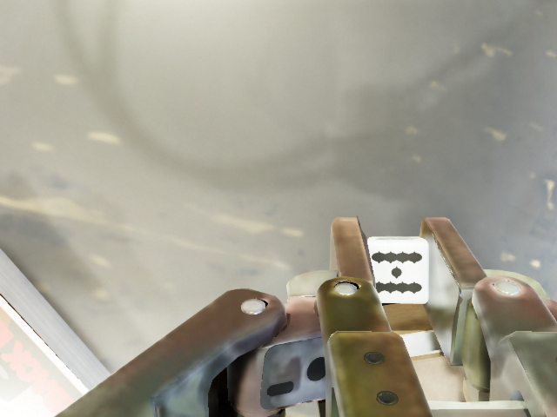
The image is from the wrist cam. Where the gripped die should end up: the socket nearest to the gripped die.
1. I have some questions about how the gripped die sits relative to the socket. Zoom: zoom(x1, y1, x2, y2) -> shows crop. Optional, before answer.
zoom(350, 180, 540, 370)
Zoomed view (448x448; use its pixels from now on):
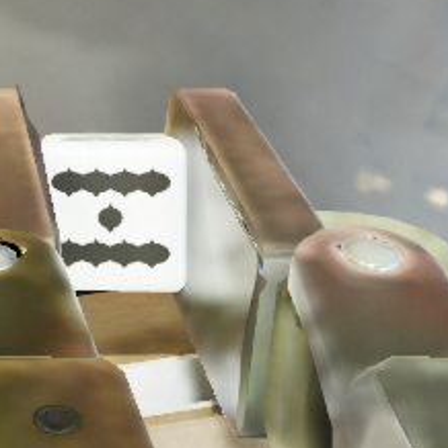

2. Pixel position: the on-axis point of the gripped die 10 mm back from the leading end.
(109, 190)

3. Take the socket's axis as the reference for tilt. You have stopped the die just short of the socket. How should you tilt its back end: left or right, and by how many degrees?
Left, 8°

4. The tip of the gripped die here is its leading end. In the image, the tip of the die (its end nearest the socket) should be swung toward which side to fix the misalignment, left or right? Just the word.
right

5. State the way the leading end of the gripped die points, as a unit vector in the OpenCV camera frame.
[0.01, 1.00, 0.02]

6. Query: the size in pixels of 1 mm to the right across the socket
9.2

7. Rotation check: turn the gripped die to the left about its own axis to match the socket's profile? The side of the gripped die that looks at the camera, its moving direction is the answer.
No

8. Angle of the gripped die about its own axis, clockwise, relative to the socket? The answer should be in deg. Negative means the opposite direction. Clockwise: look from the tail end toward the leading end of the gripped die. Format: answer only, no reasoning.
9

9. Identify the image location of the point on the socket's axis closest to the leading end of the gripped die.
(147, 275)

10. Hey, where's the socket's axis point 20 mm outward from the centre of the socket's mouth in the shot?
(136, 206)

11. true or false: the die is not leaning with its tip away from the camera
true

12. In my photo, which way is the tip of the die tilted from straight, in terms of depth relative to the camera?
Toward the camera

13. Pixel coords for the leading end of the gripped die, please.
(109, 280)

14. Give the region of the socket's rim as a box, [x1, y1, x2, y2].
[73, 353, 266, 418]

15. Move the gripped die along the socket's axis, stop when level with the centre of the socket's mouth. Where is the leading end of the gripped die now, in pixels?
(126, 389)

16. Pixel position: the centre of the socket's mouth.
(164, 384)

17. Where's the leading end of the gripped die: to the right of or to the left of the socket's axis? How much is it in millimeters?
4 mm left

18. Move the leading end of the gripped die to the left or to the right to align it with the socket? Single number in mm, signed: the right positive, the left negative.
4

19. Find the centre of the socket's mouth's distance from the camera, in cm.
17.3 cm

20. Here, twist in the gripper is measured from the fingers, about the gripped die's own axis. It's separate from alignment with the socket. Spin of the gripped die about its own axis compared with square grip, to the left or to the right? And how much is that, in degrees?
10 degrees left
